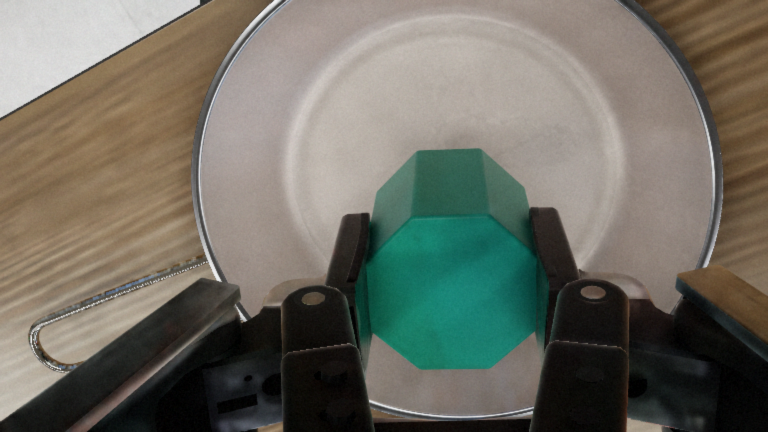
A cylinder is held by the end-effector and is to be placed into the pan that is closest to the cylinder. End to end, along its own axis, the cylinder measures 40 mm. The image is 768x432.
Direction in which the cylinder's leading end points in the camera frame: [0.07, -0.42, 0.91]
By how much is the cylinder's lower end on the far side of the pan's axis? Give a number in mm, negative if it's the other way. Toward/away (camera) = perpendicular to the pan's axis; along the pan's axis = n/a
-1
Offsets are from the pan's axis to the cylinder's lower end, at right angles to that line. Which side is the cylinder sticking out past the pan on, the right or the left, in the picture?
right
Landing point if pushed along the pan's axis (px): (451, 210)
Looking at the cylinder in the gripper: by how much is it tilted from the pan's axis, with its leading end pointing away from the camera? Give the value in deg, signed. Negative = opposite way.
1
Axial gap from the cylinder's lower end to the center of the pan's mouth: 4 mm
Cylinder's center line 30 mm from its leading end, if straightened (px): (444, 275)
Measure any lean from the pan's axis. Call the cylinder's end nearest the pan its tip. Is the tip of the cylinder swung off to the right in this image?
No.
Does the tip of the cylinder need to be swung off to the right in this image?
Yes.
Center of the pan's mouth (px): (446, 212)
